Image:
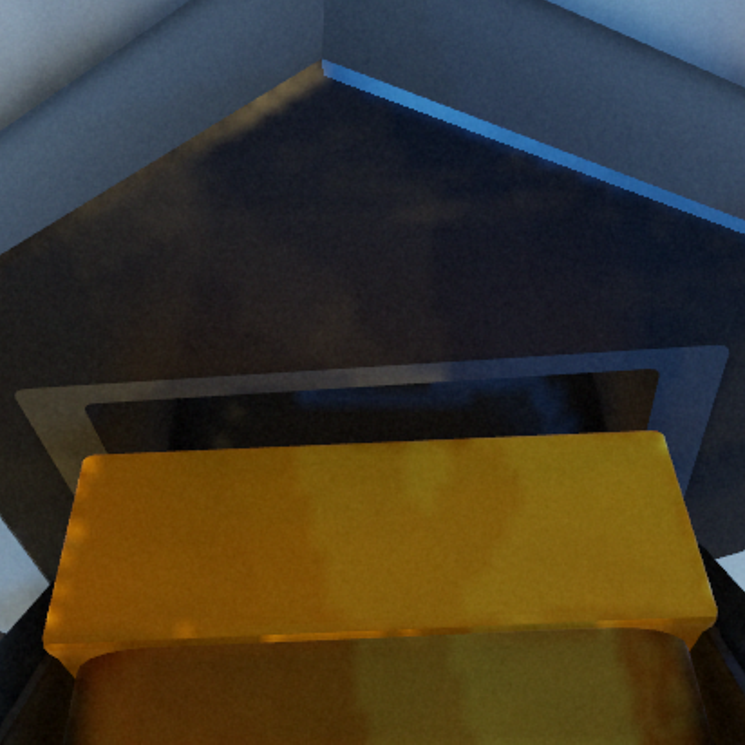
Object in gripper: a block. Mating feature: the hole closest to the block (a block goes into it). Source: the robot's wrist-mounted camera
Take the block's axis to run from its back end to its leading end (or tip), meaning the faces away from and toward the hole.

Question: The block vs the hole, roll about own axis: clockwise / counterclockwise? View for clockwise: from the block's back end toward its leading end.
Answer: Clockwise
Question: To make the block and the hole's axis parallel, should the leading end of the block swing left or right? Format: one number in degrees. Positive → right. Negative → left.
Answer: 1
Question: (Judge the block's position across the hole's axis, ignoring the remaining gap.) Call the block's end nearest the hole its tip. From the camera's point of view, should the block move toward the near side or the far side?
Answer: Toward the near side.
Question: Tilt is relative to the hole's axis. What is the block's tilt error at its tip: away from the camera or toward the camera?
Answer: The tip is off by 3° toward the camera.
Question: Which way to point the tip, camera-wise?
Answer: Away from the camera.
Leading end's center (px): (376, 506)
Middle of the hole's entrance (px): (378, 464)
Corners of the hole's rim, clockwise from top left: (81, 404), (661, 368), (627, 514), (152, 540)
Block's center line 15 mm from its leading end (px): (381, 644)
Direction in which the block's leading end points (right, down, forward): [-0.03, -0.69, 0.73]
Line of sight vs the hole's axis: 60 degrees
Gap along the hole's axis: 0.41 cm
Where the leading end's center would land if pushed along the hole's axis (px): (375, 474)
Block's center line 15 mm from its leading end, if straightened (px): (380, 641)
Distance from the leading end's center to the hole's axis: 0.23 cm
